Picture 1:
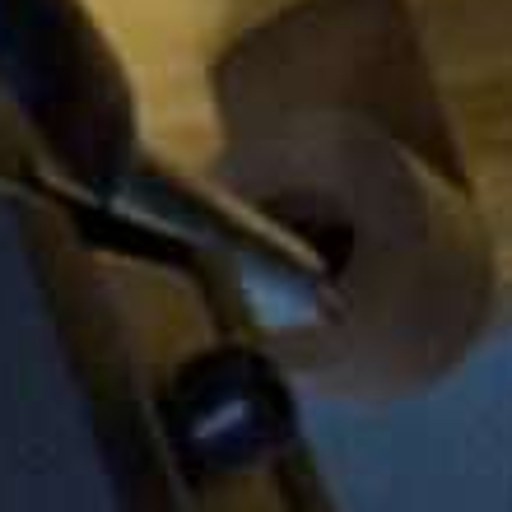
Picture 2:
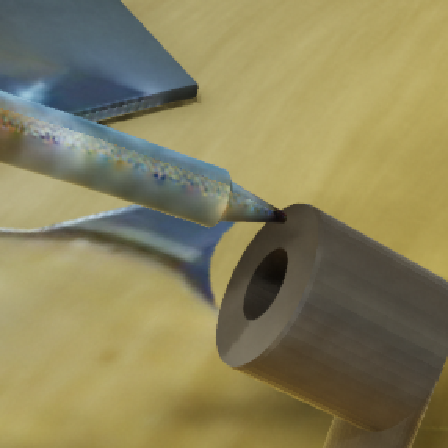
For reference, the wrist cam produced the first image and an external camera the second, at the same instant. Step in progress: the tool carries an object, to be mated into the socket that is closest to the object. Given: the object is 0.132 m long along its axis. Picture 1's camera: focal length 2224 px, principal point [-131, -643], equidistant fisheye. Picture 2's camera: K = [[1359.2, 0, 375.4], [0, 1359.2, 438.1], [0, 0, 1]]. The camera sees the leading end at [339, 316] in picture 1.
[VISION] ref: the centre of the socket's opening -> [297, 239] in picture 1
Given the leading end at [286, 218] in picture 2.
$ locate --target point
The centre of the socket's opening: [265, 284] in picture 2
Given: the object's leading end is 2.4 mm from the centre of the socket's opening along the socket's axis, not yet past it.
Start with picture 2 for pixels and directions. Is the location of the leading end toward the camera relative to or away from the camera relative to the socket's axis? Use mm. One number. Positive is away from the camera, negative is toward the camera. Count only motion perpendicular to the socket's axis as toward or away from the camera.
-2.5

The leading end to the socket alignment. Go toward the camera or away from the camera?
away

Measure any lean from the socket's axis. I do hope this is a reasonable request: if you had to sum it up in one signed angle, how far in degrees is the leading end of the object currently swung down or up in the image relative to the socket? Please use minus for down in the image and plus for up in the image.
+12°

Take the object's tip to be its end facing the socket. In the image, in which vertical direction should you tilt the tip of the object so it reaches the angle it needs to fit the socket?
Down

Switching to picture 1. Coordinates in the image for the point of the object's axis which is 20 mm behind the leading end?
[205, 242]

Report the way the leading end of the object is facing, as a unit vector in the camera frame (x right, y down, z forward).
[0.62, 0.57, 0.54]

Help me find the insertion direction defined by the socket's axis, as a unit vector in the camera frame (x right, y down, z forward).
[0.49, 0.53, 0.69]

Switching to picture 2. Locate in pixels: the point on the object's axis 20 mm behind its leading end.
[124, 173]

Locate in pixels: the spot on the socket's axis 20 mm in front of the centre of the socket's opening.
[118, 209]

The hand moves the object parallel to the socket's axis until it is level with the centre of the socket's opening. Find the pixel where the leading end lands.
[303, 228]

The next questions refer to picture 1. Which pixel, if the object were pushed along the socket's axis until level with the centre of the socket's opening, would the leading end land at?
[349, 321]

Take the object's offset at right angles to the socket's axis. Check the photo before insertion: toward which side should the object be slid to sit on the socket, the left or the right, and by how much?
The left, 3.8 mm

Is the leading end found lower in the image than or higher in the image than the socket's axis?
lower
